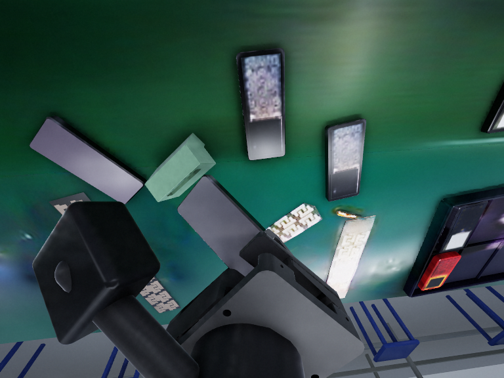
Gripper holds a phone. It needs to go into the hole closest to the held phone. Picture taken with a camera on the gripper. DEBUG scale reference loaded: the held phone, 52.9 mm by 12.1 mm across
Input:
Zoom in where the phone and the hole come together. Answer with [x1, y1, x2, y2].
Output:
[120, 120, 270, 270]
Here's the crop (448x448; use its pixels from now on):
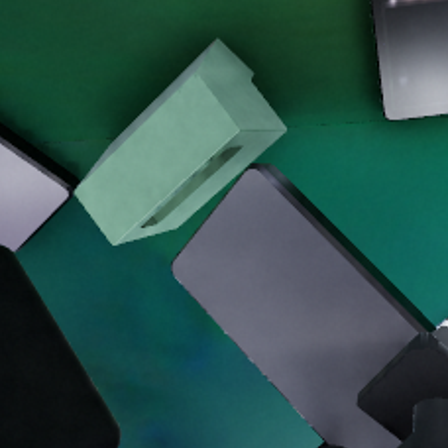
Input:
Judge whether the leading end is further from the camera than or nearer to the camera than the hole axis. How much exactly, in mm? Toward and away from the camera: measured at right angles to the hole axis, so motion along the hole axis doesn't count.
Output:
Unclear from this view: probably between 37.0 mm nearer and 24.0 mm nearer. I'd look again from closer, or from another side.
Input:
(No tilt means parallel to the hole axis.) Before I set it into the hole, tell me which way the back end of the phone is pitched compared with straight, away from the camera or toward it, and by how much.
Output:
Toward the camera by 9°
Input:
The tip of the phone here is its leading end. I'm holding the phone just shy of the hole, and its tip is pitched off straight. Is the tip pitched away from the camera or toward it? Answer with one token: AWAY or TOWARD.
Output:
AWAY
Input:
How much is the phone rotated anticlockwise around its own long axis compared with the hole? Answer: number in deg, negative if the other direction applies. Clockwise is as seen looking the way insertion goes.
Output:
-1
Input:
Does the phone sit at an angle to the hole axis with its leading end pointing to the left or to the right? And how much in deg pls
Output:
6° left
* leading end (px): (215, 213)
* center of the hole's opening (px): (191, 187)
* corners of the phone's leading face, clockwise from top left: (249, 159), (266, 160), (185, 261), (164, 266)
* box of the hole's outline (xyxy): [137, 146, 244, 229]
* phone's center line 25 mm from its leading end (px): (263, 263)
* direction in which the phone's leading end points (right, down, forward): [-0.71, -0.69, 0.17]
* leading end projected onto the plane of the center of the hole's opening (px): (180, 166)
